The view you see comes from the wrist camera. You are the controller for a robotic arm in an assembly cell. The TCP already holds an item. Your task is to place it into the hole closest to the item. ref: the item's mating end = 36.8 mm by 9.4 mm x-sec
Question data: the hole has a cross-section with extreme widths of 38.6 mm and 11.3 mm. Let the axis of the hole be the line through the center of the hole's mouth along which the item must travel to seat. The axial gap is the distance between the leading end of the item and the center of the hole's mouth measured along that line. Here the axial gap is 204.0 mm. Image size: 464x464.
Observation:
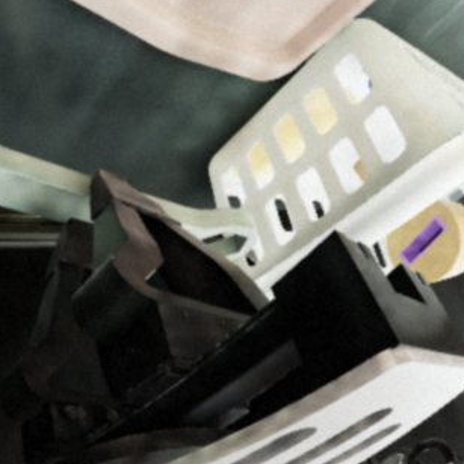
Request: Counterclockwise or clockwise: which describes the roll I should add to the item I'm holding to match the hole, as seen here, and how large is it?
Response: Counterclockwise, 13.5°.
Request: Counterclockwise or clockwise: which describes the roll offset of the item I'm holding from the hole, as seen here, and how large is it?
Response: Clockwise, 13.5°.
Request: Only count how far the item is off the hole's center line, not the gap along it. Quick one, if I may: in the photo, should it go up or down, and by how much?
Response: Down, 4.0 mm
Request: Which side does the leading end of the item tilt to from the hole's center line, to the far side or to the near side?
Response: Far side
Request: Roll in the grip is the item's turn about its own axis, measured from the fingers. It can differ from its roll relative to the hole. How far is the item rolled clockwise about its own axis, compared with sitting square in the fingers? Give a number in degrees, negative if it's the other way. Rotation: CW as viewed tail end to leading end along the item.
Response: 13.7
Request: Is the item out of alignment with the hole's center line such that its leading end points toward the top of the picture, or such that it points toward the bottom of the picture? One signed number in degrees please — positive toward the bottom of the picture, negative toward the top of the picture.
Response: 10.7
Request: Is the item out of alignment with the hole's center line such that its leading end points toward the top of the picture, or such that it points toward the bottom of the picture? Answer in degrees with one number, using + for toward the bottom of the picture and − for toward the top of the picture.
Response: 10.7
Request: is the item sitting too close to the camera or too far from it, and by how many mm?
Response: too far from the camera, 4.1 mm
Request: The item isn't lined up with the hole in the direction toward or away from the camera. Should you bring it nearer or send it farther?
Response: Nearer
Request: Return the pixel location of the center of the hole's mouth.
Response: (422, 241)
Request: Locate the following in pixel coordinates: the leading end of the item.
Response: (242, 245)
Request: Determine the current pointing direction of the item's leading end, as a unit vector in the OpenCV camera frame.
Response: [0.77, 0.30, 0.56]
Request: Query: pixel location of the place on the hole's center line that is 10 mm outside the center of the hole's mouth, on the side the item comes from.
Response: (417, 242)
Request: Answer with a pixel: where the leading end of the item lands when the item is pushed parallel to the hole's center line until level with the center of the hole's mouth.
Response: (417, 236)
